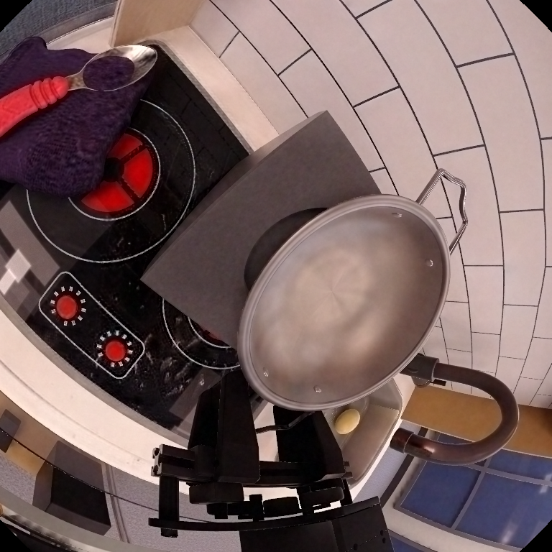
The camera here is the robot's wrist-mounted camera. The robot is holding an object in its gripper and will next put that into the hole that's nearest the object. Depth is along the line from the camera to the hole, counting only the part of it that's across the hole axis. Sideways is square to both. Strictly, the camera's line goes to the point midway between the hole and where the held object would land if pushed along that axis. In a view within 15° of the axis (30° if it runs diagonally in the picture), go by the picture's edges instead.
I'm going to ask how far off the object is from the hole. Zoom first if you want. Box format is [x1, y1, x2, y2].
[190, 70, 480, 360]
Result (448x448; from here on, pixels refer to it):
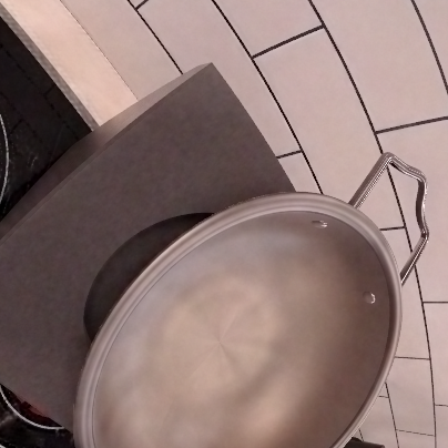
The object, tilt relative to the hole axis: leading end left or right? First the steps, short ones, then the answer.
Leading end at (218, 341)
30 mm back along its center line: (272, 394)
If it were straight, that would be at (253, 408)
The difference has a component of 23.3 px right
At about 3.97 px/mm, that's 23.3 / 3.97 = 5.9 mm
Its tail end leans asin(5.9 / 30) = 11° that way, so its leading end points left
Answer: Left
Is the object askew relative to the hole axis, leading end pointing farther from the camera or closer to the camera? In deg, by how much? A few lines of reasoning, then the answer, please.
Leading end at (218, 341)
30 mm back along its center line: (272, 394)
If it were straight, that would be at (253, 408)
The difference has a component of 1.8 px closer to the camera
At about 2.48 px/mm, that's 1.8 / 2.48 = 0.7 mm
Its tail end leans asin(0.7 / 30) = 1° that way, so its leading end points farther from the camera
Answer: 1° farther
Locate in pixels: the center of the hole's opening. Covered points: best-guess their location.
(196, 321)
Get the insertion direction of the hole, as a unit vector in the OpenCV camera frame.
[-0.13, -0.52, 0.84]
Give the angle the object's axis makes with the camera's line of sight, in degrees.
40
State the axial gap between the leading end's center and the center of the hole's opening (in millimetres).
16.4
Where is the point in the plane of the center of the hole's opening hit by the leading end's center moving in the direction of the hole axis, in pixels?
(204, 313)
